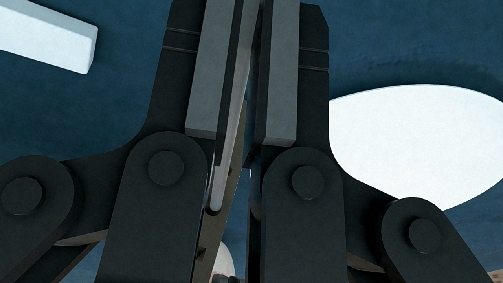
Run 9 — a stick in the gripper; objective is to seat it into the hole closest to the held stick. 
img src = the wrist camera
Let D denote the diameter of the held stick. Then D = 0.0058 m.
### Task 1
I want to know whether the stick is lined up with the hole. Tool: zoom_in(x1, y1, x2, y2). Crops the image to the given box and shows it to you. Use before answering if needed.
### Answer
zoom_in(170, 150, 270, 250)
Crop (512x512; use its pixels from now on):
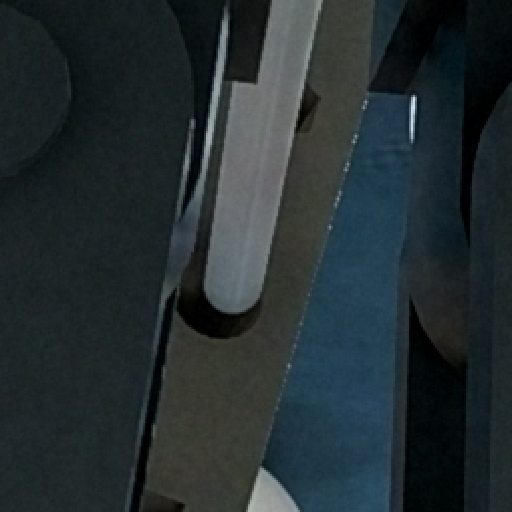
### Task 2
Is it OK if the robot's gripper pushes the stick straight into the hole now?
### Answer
Not yet. Tilt the stick's back end 13° right and 4° toward the top of the picture, pivoting on its leading end. Then slide it straight in.
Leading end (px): [232, 289]
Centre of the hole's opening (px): [217, 293]
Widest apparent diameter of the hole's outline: 95 px
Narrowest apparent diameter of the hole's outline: 85 px
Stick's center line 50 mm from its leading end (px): [273, 52]
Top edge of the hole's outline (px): [220, 250]
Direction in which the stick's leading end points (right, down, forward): [-0.15, 0.53, 0.83]
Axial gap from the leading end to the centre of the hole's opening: 2.4 mm
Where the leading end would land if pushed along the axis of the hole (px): [225, 298]
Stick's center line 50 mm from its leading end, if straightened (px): [418, 38]
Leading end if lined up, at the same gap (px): [224, 284]
